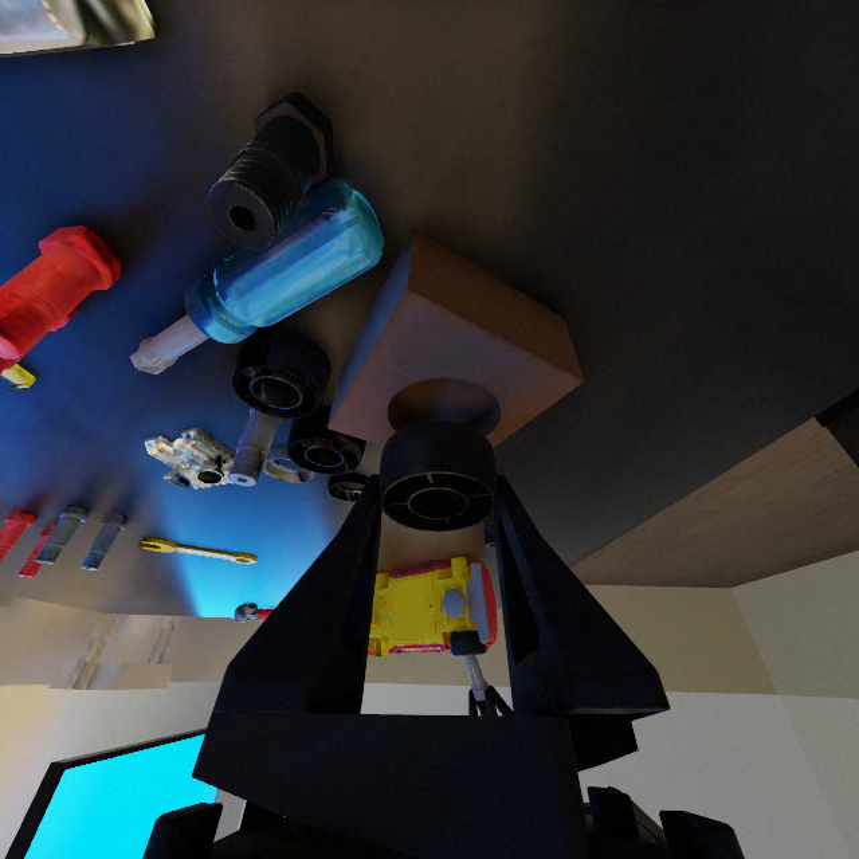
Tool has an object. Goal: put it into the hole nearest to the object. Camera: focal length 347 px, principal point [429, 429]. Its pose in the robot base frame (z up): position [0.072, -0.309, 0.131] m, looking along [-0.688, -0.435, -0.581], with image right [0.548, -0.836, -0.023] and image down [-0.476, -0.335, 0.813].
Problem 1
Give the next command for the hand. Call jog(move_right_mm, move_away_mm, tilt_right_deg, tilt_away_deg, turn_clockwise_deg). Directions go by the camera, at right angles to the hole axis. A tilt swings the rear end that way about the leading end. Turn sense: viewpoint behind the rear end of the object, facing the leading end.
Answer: jog(2.5, -6.6, -1, 7, 0)

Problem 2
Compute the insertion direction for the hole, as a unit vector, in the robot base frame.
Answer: [0.00, 0.00, -1.00]

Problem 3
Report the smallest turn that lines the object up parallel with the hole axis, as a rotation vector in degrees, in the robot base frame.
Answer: [3, -6, 0]

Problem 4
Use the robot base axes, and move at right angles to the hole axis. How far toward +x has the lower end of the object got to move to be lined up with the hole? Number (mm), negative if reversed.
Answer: 6.9

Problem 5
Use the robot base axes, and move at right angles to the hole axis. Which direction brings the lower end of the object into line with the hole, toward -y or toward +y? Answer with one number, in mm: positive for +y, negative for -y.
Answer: 1.7
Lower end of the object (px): [437, 457]
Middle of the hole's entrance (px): [443, 417]
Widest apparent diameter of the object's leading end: 112 px
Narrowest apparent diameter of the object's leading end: 69 px
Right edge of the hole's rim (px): [500, 417]
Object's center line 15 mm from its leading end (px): [437, 487]
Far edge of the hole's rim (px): [443, 447]
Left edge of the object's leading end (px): [382, 457]
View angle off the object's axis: 52°
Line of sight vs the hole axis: 52°
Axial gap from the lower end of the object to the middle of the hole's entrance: 16.4 mm
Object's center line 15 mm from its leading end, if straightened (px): [437, 489]
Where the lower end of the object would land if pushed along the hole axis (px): [437, 426]
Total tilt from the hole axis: 7°
